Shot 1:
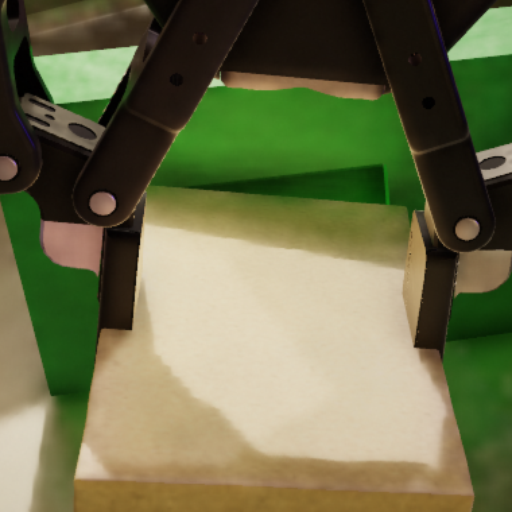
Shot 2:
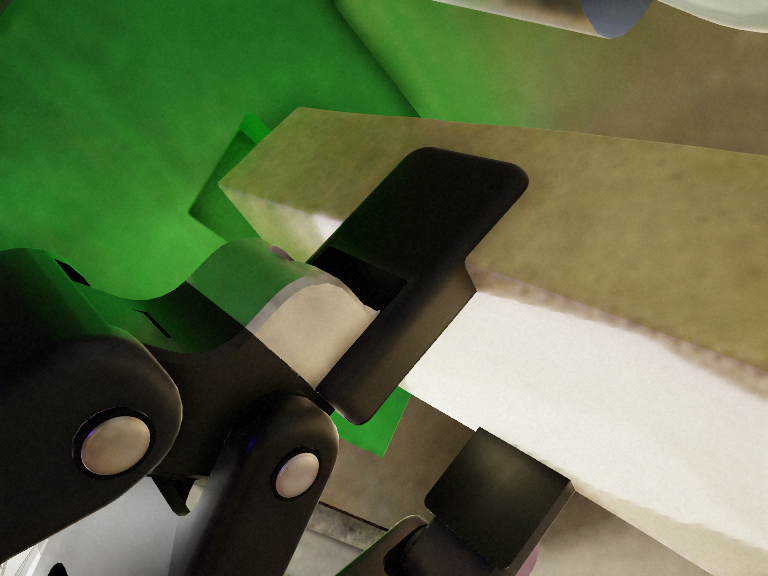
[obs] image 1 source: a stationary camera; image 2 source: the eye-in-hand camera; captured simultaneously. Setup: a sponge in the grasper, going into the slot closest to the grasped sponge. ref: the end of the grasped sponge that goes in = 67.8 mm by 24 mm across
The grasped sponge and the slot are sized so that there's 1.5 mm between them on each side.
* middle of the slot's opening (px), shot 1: [252, 222]
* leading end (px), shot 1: [266, 236]
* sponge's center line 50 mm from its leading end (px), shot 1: [267, 347]
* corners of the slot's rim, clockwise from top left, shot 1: [103, 196], [387, 163], [392, 247], [120, 281]
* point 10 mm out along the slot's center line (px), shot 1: [254, 246]
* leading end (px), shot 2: [335, 254]
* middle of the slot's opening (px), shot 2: [322, 246]
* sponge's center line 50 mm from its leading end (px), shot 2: [504, 324]
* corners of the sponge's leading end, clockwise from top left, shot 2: [212, 182], [295, 104], [419, 303], [365, 367]
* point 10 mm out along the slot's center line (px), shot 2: [348, 250]
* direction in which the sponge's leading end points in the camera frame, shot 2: [-0.66, -0.29, 0.69]
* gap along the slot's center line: 10.3 mm
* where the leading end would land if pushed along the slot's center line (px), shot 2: [308, 249]
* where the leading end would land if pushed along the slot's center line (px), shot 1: [264, 211]
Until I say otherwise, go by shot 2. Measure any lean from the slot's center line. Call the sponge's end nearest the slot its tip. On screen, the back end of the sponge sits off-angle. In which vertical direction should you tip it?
Up
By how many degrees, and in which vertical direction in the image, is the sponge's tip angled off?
8° up
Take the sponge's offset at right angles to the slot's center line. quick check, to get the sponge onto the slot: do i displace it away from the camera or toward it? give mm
away from the camera, 4.3 mm
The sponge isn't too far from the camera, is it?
No, it isn't.
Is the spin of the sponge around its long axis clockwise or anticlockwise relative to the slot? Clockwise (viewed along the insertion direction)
clockwise
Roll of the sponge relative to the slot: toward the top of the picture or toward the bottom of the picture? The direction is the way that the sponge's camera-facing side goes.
up
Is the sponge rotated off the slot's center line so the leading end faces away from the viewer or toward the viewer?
away
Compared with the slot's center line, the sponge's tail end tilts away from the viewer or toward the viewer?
toward
